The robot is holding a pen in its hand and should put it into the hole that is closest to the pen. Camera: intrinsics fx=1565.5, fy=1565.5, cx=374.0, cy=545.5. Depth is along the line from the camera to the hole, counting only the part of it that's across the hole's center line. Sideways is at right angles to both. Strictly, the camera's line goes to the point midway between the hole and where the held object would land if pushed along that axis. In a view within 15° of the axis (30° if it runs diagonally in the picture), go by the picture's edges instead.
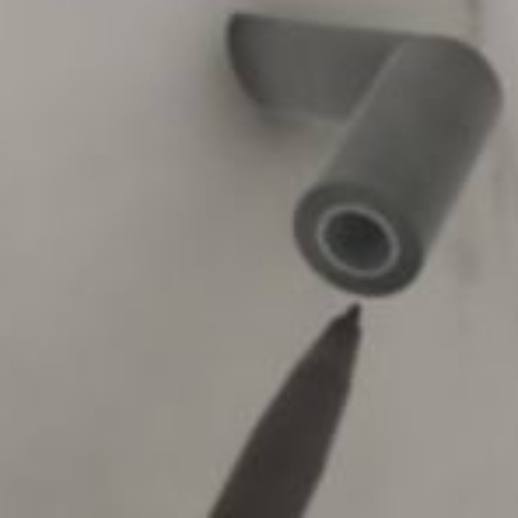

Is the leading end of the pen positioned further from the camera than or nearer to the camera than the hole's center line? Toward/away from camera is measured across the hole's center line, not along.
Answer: further

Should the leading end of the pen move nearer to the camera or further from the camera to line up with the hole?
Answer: nearer

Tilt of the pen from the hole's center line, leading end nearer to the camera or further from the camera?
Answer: nearer
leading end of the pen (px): (357, 304)
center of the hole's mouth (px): (357, 241)
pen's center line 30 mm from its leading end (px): (256, 515)
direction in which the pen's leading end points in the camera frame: [0.35, -0.81, 0.48]
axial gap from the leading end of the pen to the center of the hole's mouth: 2.8 mm
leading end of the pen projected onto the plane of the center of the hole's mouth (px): (365, 289)
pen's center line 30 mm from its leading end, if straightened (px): (258, 485)
